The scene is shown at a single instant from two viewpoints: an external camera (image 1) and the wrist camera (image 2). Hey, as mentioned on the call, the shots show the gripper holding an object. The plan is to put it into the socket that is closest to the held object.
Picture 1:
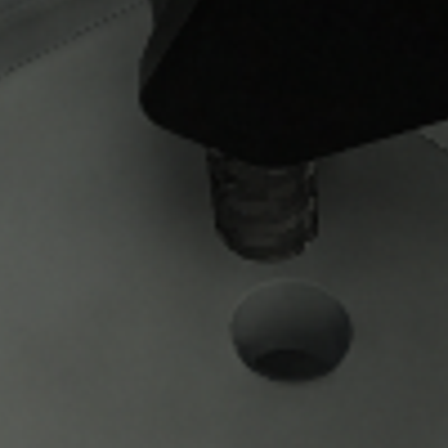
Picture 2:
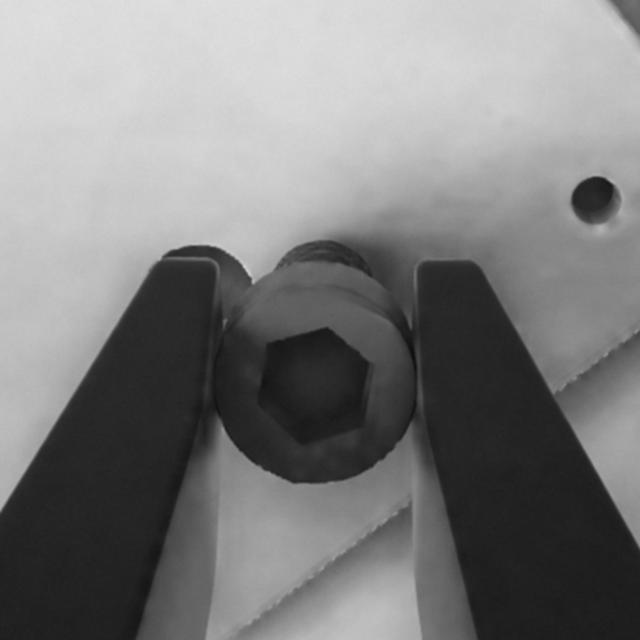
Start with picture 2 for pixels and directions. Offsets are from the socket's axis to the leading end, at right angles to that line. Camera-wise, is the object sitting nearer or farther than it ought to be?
nearer
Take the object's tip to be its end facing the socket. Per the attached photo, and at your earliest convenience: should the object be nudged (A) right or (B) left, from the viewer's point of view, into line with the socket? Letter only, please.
B
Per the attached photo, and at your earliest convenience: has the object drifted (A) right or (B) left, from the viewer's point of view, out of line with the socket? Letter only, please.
A
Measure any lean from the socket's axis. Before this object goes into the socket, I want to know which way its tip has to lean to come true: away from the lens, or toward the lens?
Toward the lens
